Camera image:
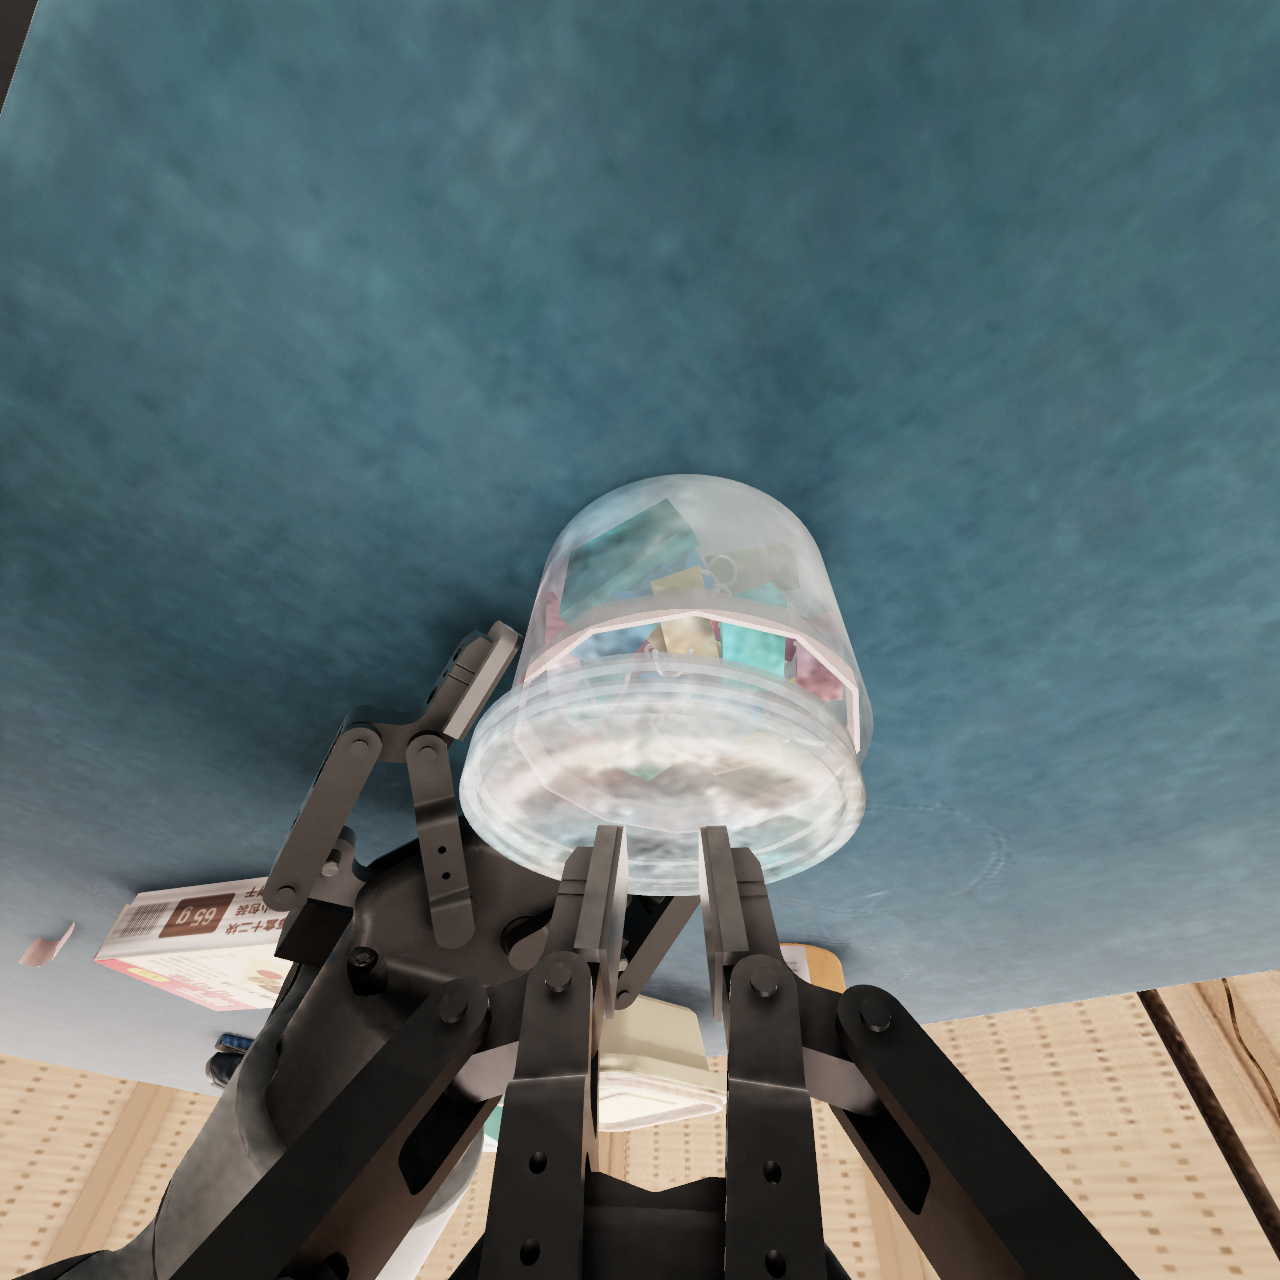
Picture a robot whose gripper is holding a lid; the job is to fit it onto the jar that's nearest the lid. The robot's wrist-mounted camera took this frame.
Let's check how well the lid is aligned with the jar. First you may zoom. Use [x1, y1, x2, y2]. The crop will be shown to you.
[290, 330, 1020, 1060]
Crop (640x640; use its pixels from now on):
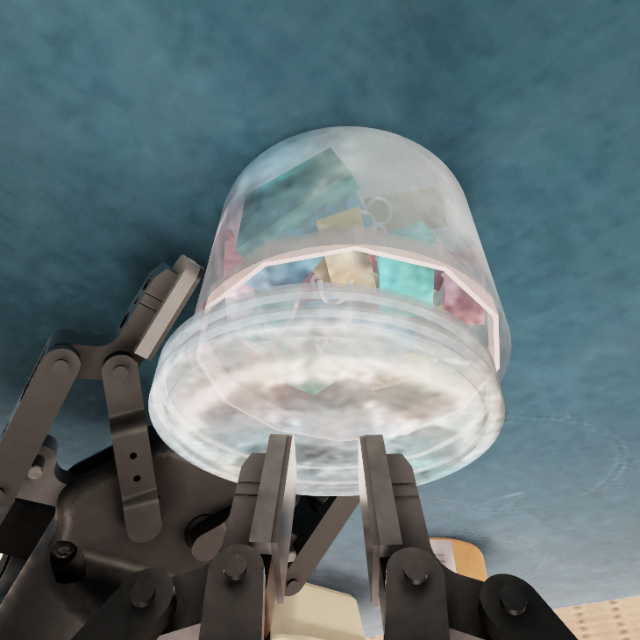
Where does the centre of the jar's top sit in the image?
(348, 362)
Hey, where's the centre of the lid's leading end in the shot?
(324, 393)
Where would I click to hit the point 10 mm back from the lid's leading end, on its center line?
(324, 423)
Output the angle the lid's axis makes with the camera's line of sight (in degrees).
60
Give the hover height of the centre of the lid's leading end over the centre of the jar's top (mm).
6.9
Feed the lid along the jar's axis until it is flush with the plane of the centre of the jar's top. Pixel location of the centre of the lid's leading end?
(324, 375)
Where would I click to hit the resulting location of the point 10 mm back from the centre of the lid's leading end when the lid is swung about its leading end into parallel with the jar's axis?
(324, 422)
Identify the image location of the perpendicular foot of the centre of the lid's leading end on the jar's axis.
(349, 380)
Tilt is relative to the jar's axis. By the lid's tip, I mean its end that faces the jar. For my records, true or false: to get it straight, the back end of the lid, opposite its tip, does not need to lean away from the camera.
True
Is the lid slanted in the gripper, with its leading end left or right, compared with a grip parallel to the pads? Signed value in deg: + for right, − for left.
0
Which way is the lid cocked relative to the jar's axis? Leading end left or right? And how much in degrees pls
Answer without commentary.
0°
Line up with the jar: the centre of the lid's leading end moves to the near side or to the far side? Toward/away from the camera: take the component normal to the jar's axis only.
near side
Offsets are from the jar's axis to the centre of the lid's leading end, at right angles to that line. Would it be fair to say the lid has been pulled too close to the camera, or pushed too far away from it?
pushed
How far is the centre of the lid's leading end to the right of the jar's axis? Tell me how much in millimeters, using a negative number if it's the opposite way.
-7.4
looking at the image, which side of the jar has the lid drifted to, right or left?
left
